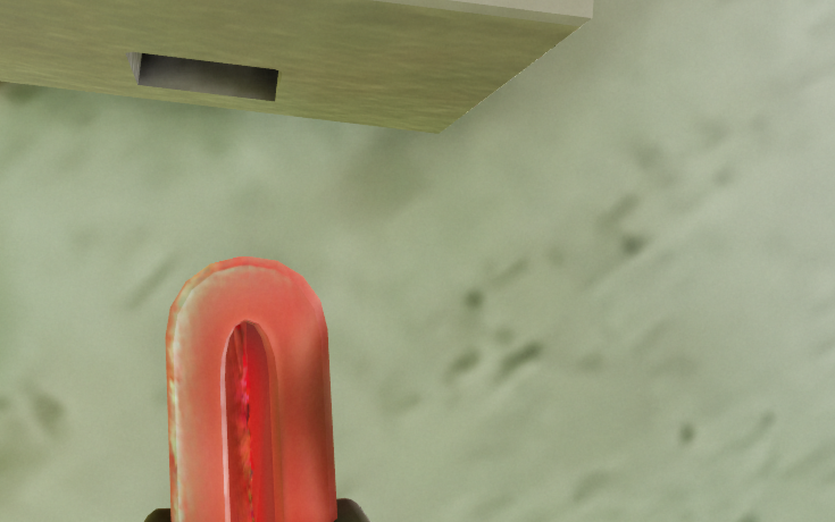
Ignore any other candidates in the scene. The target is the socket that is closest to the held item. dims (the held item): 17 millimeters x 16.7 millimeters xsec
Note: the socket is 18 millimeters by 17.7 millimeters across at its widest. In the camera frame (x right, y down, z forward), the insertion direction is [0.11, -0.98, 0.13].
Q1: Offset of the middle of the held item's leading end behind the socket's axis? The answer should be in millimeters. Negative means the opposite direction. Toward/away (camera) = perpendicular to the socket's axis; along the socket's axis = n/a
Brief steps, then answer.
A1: Leading end at [242, 258], socket at [205, 78]
Gap along the axis ≈ 21.5 mm
Pushed straight in, it lands at [264, 73]
Its miss has a component of 11.5 px toward the viewer
Scale that way ≈ 1.89 px/mm
Offset = 11.5 / 1.89 = 6.1 mm
So: -6.1
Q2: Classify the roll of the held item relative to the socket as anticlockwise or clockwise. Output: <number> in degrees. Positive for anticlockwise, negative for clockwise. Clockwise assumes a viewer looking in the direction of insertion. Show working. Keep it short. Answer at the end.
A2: Across its leading end, its midline runs from [199, 260] to [285, 256]
Matched to the socket, that would run from [199, 260] to [285, 256]
So it's rolled about 0°
So: 0
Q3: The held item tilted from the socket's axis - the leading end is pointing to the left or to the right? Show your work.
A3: Leading end at [242, 258]
20 mm back along its center line: [250, 439]
If it were straight, that would be at [221, 439]
The difference has a component of 28.5 px to the right
At about 9.05 px/mm, that's 28.5 / 9.05 = 3.1 mm
Its rear end leans asin(3.1 / 20) = 9° that way, so its leading end points to the left
So: left
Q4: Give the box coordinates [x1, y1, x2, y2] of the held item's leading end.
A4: [196, 254, 290, 262]
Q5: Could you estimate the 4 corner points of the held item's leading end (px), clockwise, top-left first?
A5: [196, 258], [290, 254], [281, 259], [201, 262]
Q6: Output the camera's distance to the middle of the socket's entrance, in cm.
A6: 11.9 cm
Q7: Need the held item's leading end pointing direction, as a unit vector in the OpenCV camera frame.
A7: [-0.05, -0.99, 0.12]
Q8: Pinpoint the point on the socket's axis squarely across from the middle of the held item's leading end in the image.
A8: [183, 254]
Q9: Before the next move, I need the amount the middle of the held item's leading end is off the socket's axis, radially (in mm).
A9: 9.1
